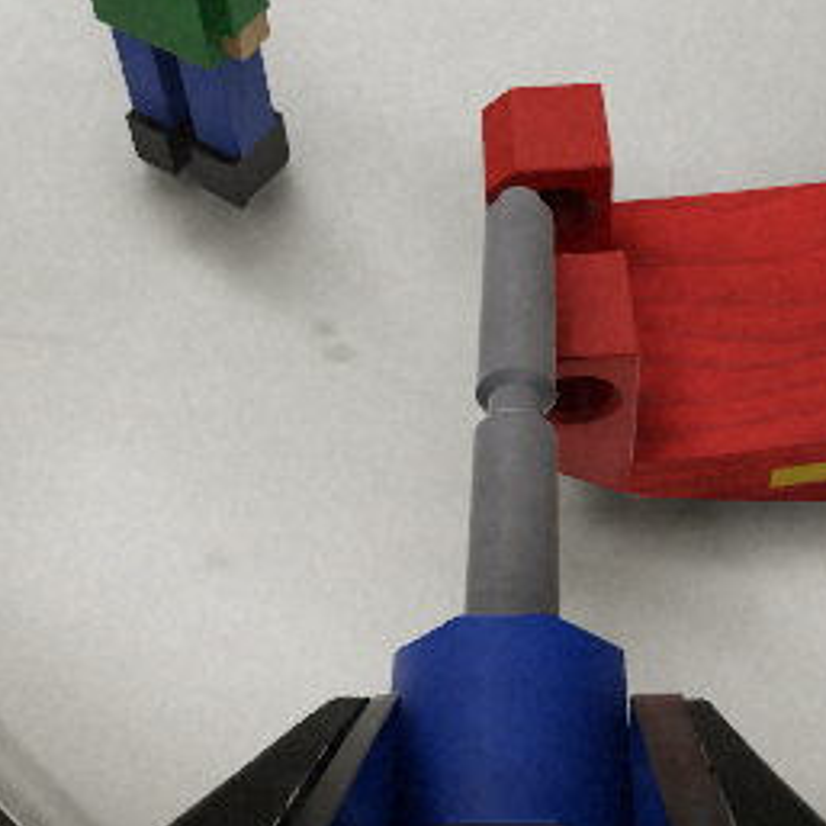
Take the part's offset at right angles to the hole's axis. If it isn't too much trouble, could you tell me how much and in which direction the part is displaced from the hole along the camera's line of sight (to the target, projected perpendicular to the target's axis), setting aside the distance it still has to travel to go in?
10.0 mm toward the camera

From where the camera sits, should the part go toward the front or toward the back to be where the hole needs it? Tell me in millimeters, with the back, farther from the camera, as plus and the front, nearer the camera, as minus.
+10.0 mm

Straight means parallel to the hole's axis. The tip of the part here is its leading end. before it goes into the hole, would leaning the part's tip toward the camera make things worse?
no

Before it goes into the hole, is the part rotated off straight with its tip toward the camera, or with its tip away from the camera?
It's rotated with its tip away from the camera.

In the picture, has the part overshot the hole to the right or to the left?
It has overshot to the left.

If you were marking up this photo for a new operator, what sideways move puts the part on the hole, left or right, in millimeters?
Right, 4.5 mm

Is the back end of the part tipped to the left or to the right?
left

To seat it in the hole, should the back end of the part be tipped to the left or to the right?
right
